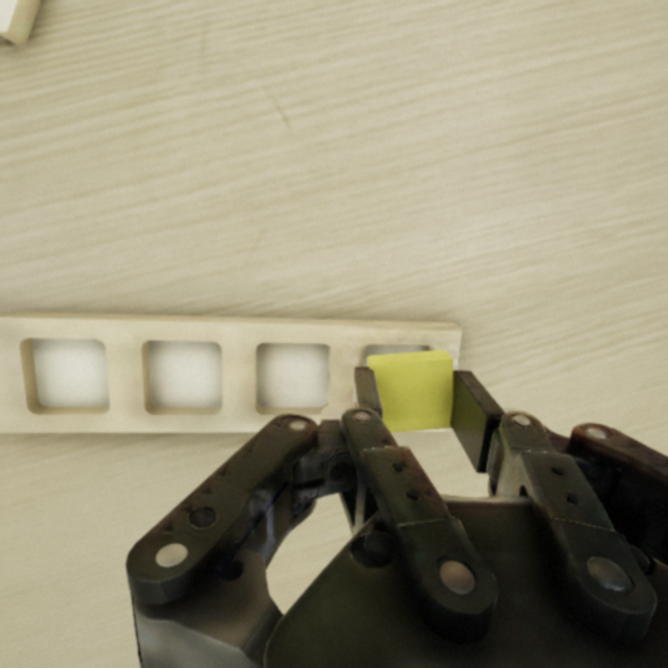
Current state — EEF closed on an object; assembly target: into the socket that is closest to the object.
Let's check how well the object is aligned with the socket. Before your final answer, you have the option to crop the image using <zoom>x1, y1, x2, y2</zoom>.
<zoom>320, 270, 500, 450</zoom>
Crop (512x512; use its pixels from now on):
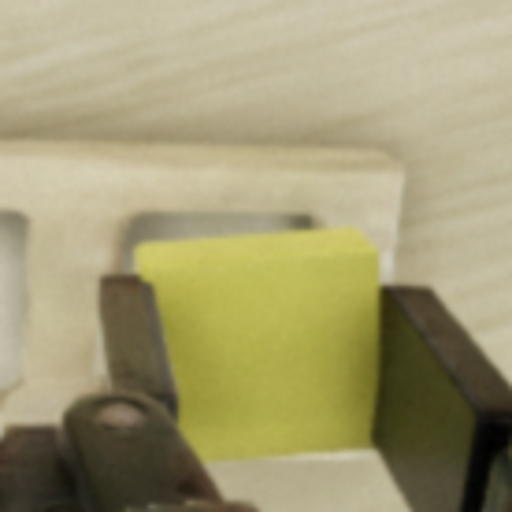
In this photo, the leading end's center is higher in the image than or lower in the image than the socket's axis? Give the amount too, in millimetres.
Higher, 9 mm
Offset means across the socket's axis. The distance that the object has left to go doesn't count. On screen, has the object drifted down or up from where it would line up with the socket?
Up
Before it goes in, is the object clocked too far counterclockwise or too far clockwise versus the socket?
counterclockwise
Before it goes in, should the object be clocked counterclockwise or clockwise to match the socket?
clockwise
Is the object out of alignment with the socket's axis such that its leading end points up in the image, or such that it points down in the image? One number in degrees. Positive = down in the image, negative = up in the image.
-2
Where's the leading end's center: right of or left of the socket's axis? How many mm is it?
Left, 4 mm
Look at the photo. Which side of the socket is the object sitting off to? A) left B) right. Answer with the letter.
A
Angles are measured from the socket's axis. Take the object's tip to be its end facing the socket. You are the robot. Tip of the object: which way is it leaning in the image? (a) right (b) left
a
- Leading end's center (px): (248, 331)
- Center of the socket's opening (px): (221, 314)
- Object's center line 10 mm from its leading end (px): (263, 358)
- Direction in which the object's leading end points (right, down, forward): [-0.03, -0.25, 0.97]
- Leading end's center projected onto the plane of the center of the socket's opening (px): (197, 264)
